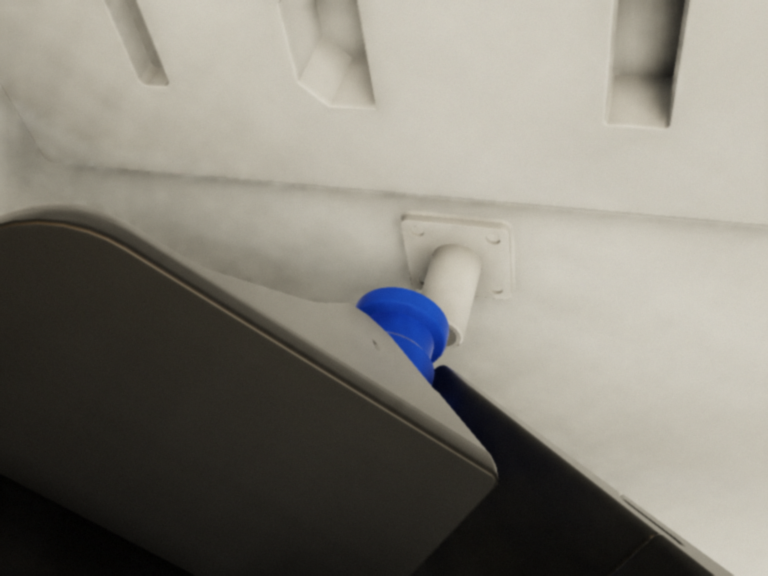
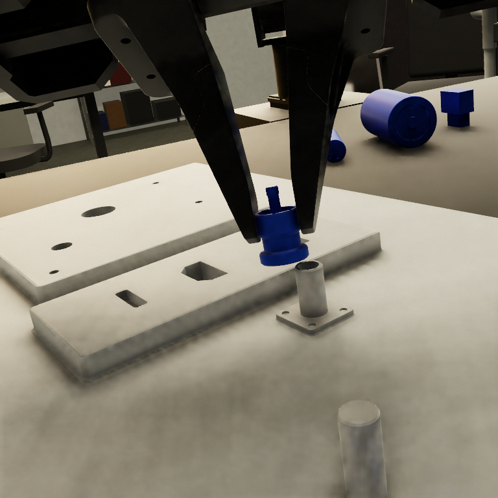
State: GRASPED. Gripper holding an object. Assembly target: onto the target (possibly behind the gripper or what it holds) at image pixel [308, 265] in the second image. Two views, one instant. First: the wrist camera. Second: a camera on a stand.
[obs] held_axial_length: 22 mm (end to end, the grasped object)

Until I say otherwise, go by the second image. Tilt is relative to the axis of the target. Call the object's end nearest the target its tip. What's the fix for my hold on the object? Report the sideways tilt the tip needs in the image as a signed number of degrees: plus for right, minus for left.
-3°
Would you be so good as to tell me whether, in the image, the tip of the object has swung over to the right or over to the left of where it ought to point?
It has swung 3° over to the right.
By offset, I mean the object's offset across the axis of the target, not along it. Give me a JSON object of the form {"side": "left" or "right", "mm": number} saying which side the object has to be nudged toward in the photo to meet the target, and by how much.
{"side": "right", "mm": 7}
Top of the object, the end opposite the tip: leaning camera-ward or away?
Away
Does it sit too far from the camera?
Yes.
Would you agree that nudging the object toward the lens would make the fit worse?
No
